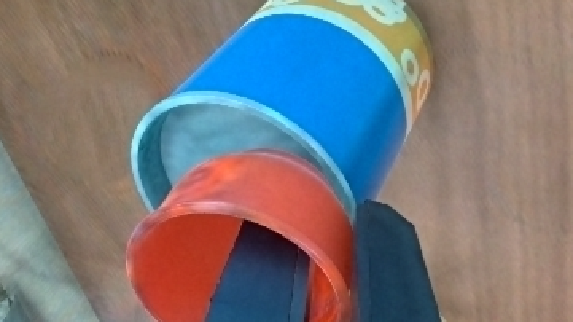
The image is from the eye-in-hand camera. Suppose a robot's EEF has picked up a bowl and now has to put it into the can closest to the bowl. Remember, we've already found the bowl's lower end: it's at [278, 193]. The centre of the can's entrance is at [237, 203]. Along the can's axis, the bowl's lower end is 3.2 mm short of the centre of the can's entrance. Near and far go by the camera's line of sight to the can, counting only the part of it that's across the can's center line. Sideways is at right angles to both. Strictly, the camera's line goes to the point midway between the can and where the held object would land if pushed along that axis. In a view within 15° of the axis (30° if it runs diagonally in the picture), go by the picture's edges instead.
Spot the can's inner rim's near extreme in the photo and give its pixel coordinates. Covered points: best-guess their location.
[284, 132]

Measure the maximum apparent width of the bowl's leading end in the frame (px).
121 px

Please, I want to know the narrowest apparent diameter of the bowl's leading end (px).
88 px

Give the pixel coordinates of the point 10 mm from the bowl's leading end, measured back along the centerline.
[265, 221]

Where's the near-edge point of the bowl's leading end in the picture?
[305, 155]

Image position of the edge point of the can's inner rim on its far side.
[200, 258]

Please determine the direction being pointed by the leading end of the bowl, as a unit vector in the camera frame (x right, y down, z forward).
[0.24, -0.55, 0.80]

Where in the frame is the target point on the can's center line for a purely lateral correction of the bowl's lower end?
[231, 211]

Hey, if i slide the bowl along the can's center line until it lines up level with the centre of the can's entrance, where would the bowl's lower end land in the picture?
[284, 185]

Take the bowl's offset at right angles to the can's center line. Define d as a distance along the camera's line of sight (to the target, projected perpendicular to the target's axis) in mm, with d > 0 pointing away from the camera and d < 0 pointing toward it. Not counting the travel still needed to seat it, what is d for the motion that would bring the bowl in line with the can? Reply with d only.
15.5

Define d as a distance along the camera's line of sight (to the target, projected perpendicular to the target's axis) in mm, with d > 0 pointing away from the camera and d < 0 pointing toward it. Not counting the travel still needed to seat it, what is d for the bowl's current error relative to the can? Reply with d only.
-15.5

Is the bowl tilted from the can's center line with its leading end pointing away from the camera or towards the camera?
Away

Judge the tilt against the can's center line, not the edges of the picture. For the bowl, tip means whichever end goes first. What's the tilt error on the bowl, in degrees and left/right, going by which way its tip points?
7° left

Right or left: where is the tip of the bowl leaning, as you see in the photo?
left

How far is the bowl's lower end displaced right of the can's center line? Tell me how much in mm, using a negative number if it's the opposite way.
+6.9

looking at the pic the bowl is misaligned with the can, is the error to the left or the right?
to the right
